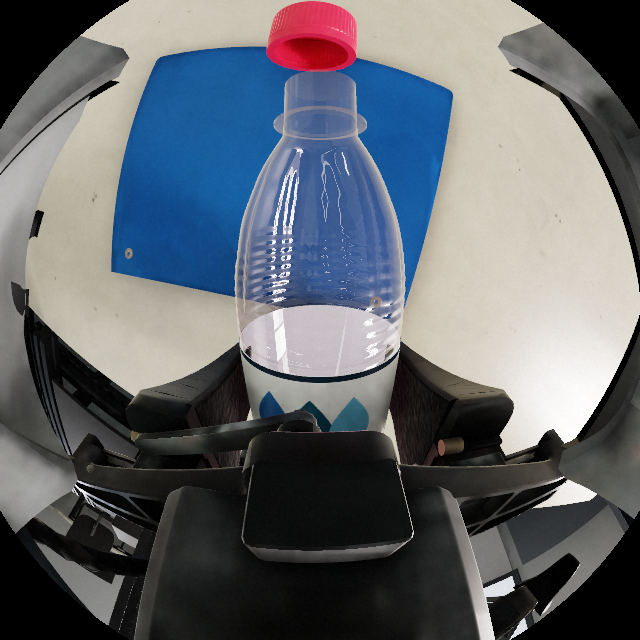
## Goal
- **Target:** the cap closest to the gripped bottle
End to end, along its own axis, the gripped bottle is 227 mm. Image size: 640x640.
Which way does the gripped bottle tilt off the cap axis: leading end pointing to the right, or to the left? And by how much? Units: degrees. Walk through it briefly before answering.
Leading end at [320, 86]
50 mm back along its center line: [319, 213]
If it were straight, that would be at [309, 213]
The difference has a component of 9.5 px to the right
At about 2.81 px/mm, that's 9.5 / 2.81 = 3.4 mm
Its tail end leans asin(3.4 / 50) = 4° that way, so its leading end points to the left
=> Left, 4 deg

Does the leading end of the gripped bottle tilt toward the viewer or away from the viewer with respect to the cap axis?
Away

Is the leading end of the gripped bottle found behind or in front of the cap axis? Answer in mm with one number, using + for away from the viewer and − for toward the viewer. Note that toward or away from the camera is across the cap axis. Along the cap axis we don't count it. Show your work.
Leading end at [320, 86], cap at [311, 54]
Gap along the axis ≈ 12.9 mm
Pushed straight in, it lands at [323, 59]
Its miss has a component of 3.7 px away from the viewer
Scale that way ≈ 1.17 px/mm
Offset = 3.7 / 1.17 = 3.2 mm
=> +3.2

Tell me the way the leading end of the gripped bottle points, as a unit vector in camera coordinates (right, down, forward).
[0.00, -0.93, -0.38]

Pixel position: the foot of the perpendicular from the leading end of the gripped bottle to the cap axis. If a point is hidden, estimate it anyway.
[308, 82]
